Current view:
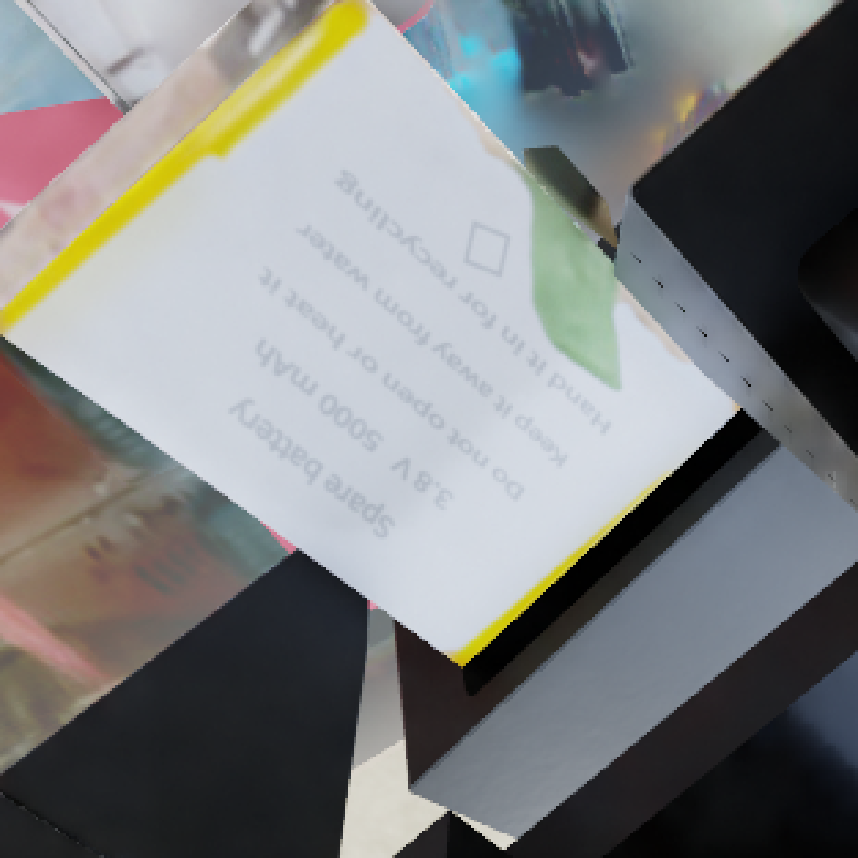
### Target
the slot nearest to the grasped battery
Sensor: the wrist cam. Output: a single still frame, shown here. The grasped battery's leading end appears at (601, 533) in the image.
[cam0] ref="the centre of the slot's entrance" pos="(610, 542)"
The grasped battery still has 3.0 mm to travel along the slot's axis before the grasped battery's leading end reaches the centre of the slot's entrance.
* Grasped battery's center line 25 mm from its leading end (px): (494, 438)
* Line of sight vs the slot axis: 48°
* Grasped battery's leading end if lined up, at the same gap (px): (599, 533)

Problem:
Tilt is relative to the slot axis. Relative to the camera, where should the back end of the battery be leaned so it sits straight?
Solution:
Toward the camera

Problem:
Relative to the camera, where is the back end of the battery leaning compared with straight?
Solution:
Away from the camera

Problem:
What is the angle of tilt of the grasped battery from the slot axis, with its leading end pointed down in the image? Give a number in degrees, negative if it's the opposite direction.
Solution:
3

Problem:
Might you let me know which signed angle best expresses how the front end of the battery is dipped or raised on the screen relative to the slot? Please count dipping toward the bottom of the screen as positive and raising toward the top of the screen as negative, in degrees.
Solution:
+3°
